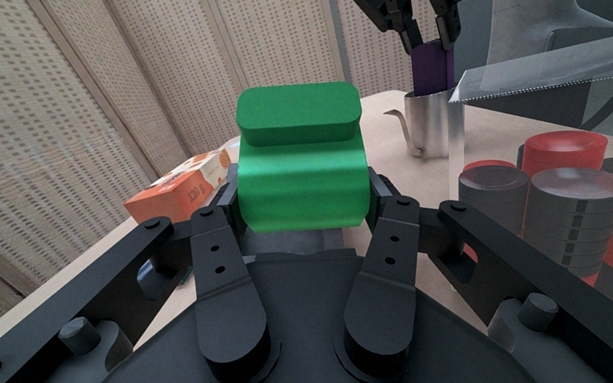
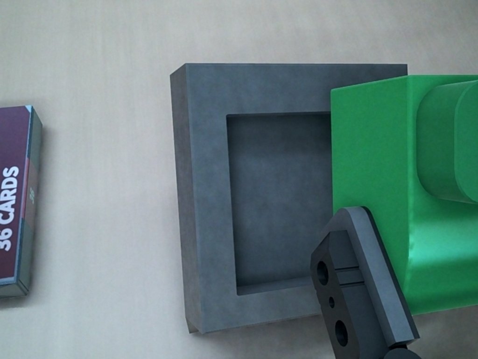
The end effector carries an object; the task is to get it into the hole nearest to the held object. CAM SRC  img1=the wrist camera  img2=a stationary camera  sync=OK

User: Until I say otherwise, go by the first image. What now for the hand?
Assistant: Tilt the object's back end 3 degrees away from the viewer, pivoting on its leading end. Move the object 19.6 mm to the left and 1.7 mm toward the viewer. Then push it straight in.
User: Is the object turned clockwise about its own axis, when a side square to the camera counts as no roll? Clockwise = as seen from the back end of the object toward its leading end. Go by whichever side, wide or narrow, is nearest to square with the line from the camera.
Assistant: yes
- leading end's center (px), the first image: [304, 182]
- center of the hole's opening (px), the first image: [280, 212]
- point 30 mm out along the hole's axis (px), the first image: [275, 194]
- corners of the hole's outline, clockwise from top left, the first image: [242, 179], [318, 175], [325, 250], [235, 256]
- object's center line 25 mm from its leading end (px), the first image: [302, 161]
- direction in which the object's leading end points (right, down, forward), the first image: [0.03, 0.43, 0.90]
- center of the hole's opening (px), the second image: [312, 198]
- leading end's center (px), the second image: [419, 187]
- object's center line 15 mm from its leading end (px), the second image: [451, 191]
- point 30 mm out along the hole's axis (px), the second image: [356, 202]
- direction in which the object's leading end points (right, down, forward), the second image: [-0.32, -0.07, 0.95]
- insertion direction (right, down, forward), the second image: [-0.34, -0.01, 0.94]
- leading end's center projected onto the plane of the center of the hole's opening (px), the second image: [357, 184]
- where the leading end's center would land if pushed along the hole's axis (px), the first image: [305, 206]
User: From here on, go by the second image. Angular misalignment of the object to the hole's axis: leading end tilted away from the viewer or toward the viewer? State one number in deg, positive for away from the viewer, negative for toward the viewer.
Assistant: 1
